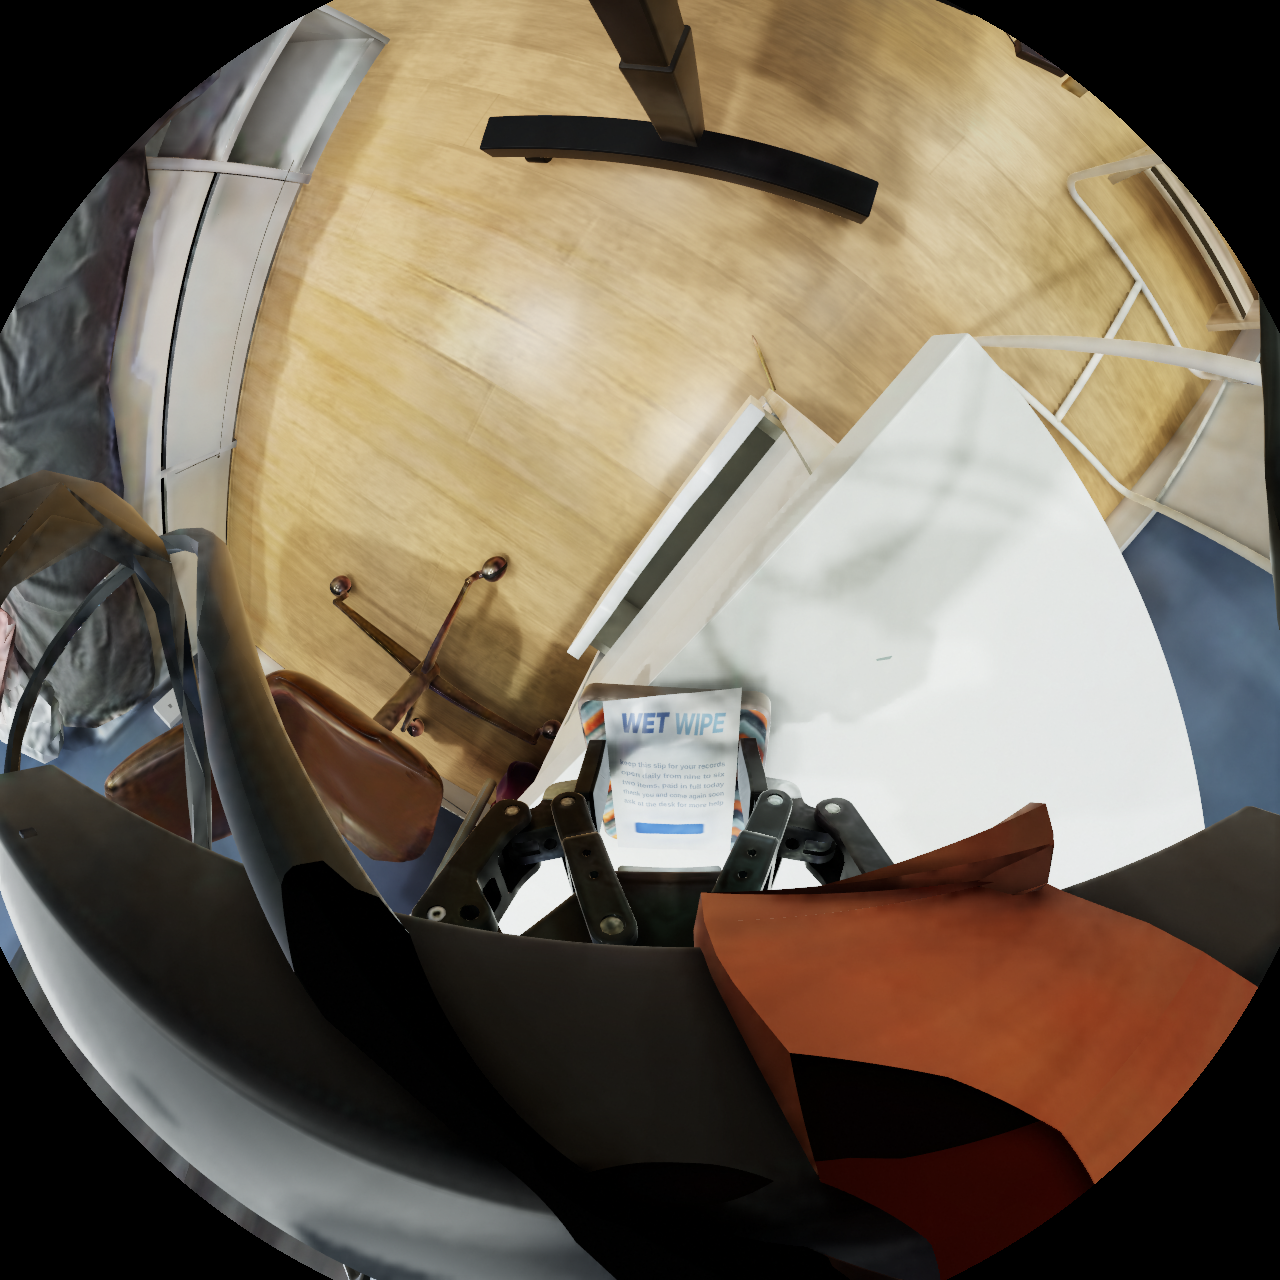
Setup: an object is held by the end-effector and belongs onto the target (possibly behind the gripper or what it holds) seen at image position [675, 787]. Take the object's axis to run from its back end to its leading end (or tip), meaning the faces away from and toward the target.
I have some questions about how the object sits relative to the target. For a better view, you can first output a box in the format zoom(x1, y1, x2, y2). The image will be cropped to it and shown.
zoom(510, 570, 880, 940)
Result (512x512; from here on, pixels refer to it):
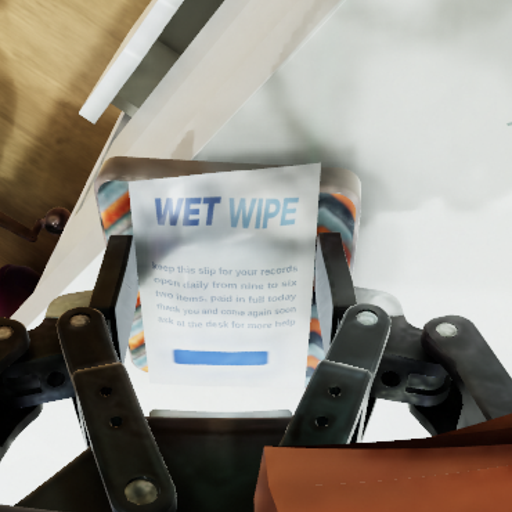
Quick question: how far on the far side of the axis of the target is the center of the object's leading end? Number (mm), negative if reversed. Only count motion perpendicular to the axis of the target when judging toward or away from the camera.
-16.8
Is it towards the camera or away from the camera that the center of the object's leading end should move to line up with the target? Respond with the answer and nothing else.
Away
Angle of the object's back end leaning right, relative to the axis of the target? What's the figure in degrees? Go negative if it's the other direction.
4
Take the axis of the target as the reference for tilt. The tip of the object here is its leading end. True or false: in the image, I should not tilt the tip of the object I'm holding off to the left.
True
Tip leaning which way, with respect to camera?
Away from the camera.
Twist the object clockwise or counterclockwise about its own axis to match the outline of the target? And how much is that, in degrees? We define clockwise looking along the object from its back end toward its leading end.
0°
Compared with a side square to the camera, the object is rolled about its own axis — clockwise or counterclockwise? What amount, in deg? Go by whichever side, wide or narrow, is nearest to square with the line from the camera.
5° counterclockwise
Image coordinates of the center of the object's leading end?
(225, 290)
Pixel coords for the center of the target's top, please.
(228, 300)
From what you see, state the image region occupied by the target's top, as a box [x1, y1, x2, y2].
[88, 174, 363, 391]
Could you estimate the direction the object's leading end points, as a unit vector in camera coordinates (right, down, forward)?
[0.11, -0.37, 0.92]
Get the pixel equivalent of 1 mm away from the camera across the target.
1.9
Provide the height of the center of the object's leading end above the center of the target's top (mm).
10.1
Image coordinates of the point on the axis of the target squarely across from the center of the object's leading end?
(223, 323)
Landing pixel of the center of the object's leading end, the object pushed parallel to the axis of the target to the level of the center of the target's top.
(230, 266)
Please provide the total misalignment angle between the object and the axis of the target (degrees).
12
